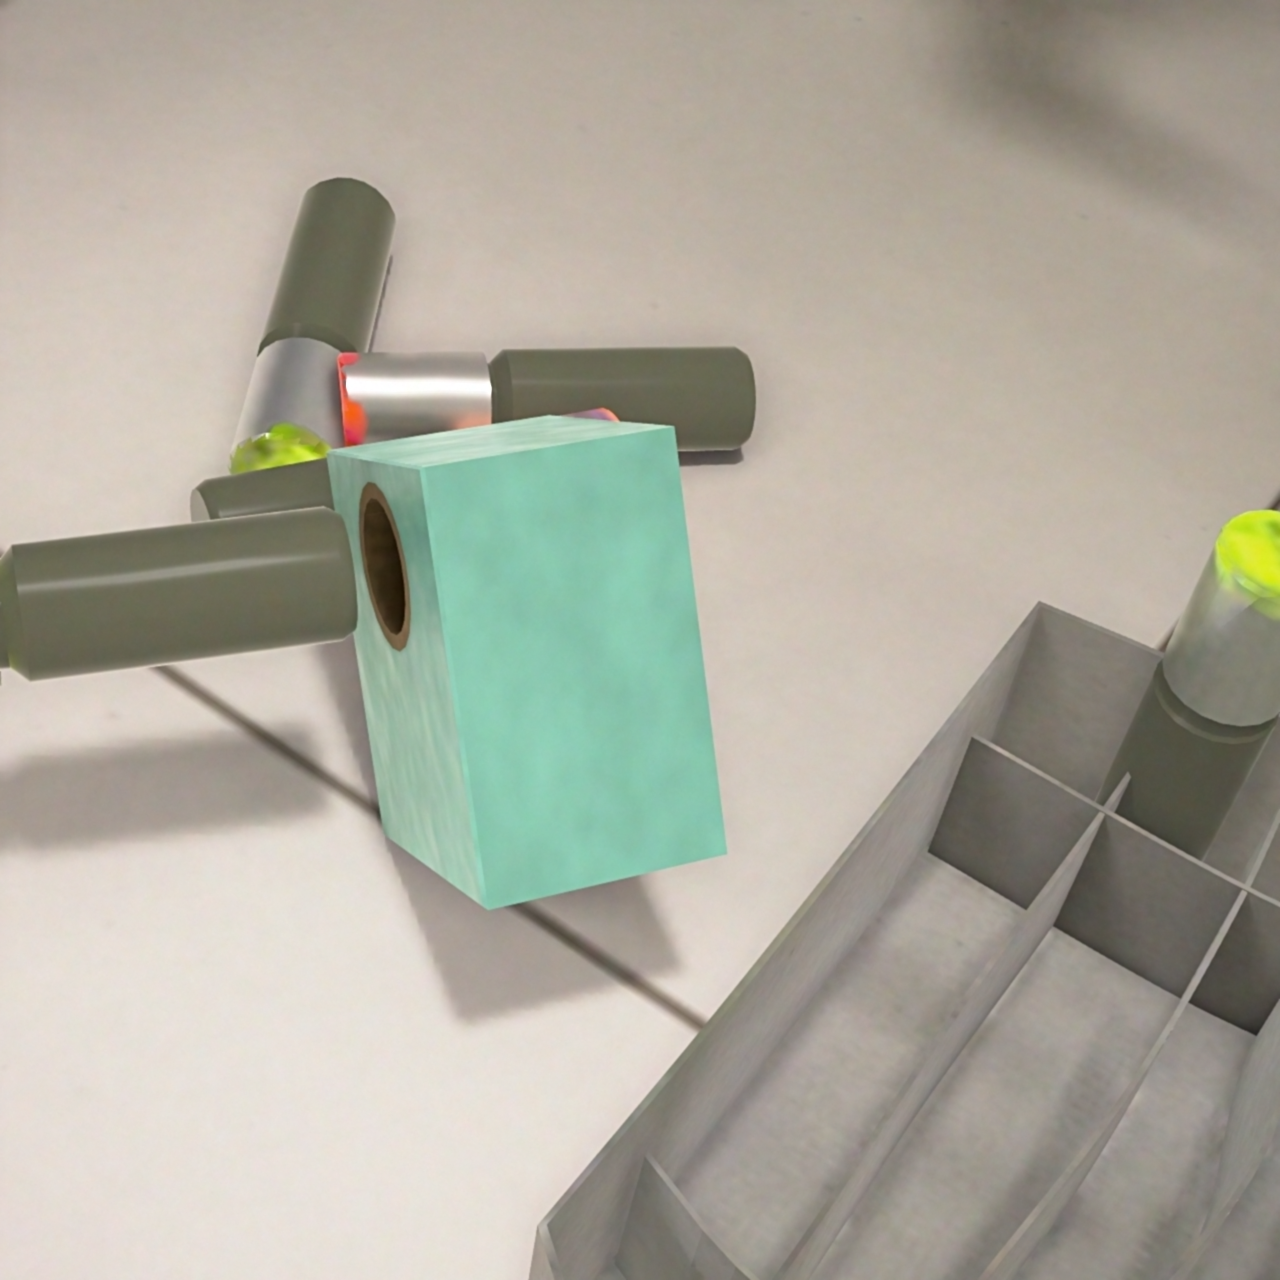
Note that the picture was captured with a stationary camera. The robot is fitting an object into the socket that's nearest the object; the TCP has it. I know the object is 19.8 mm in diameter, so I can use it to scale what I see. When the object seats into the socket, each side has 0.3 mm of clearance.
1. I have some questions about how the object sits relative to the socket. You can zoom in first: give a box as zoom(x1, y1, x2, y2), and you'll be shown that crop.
zoom(0, 220, 640, 860)
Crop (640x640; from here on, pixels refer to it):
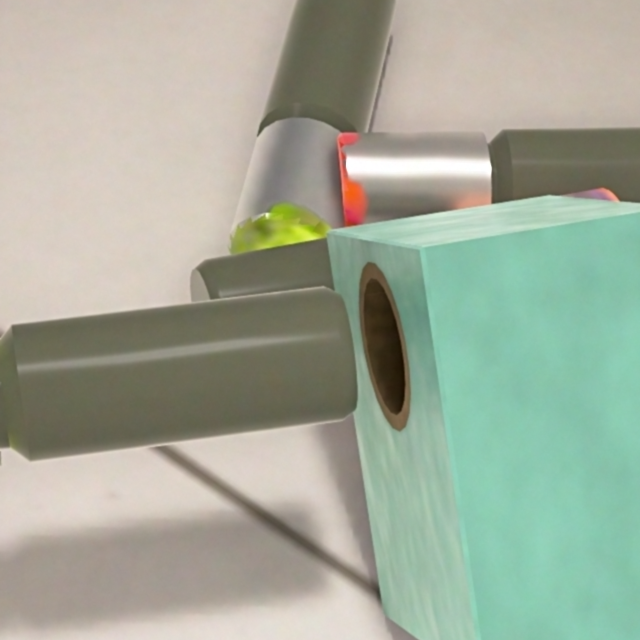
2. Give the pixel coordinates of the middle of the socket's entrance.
(384, 346)
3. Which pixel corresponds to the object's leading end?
(346, 351)
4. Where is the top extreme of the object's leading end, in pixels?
(337, 286)
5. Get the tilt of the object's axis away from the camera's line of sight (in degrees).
83 degrees
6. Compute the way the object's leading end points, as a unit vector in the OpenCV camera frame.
[0.96, -0.14, 0.25]
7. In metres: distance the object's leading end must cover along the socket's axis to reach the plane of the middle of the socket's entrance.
0.0058 m
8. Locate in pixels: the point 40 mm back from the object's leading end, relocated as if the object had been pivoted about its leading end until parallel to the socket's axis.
(73, 400)
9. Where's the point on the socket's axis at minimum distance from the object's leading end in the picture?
(346, 353)
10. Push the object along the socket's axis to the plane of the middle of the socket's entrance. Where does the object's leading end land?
(384, 345)
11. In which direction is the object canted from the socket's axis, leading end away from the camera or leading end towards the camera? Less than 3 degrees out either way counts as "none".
towards
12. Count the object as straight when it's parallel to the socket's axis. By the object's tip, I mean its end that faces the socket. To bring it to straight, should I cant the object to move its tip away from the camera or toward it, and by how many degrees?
Tip away from the camera, 6°
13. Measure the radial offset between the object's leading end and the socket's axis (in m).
0.0003 m
